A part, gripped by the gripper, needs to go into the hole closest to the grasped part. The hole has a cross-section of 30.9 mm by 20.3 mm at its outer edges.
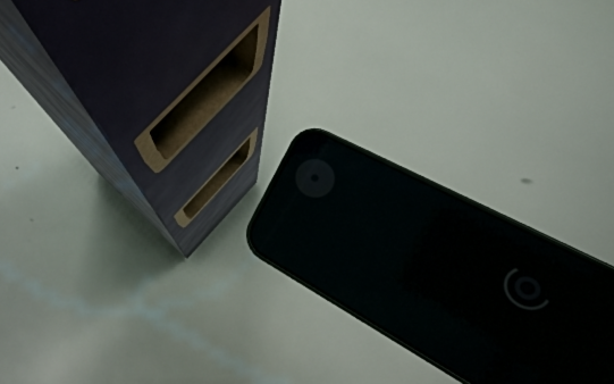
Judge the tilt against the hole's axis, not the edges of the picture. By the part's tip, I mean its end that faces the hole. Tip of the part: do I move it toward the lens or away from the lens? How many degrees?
Toward the lens, 4°

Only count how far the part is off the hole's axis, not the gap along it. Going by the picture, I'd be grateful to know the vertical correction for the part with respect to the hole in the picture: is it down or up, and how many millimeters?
Up, 5 mm

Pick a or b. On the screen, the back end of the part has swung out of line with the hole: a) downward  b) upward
b

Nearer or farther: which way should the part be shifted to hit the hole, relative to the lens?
Nearer

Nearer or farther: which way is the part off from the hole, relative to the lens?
Farther

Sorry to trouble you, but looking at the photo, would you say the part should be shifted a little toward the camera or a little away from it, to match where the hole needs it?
toward
